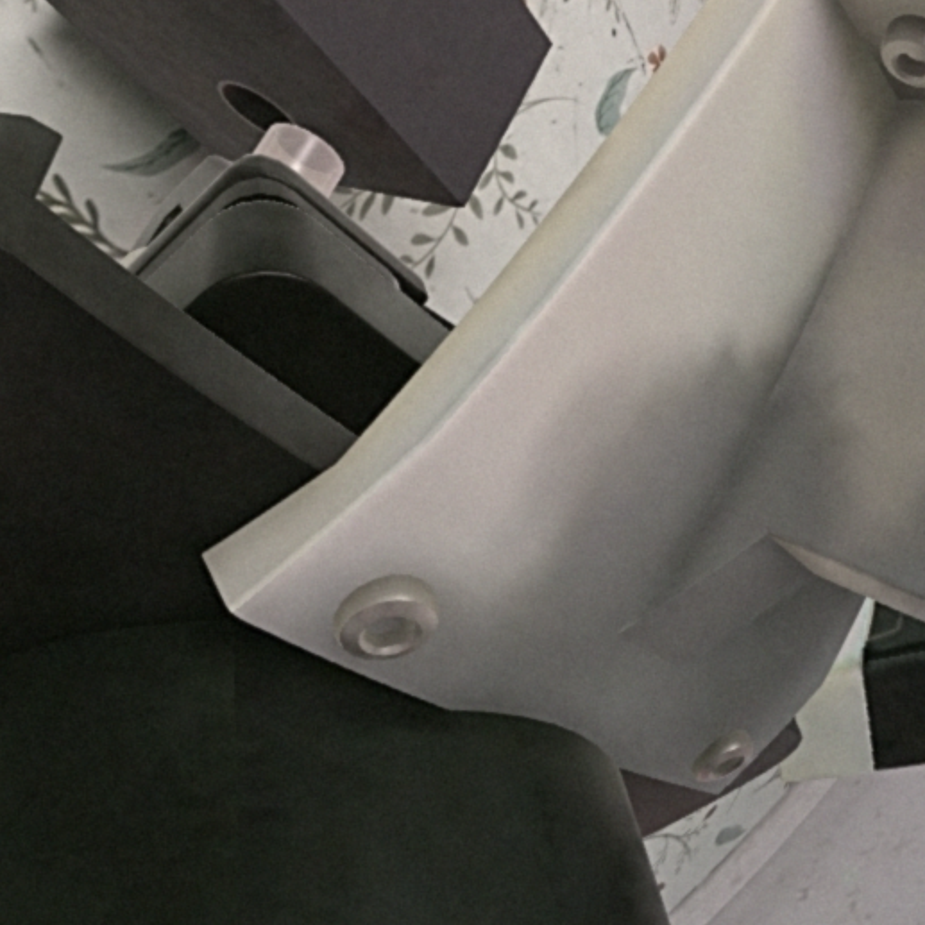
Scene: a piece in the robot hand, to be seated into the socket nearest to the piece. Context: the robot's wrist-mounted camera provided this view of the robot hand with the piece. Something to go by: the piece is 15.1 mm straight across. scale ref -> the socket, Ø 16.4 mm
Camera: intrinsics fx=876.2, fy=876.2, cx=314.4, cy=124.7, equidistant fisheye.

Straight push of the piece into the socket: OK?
Not yet. Tilt the piece's back end 6° away from the camera, pivoting on its leading end. Shift the piece 10.9 mm left and 6.1 mm away from the camera. Then push it straight in.

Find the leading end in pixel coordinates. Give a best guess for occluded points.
(306, 150)

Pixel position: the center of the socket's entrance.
(259, 112)

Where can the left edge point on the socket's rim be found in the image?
(222, 87)

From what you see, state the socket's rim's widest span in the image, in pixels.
89 px

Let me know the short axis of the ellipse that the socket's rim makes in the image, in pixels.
28 px

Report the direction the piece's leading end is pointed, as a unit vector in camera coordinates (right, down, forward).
[0.49, -0.76, 0.43]

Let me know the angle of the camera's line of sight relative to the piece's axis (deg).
66°

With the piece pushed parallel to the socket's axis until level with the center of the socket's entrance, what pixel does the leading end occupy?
(315, 136)
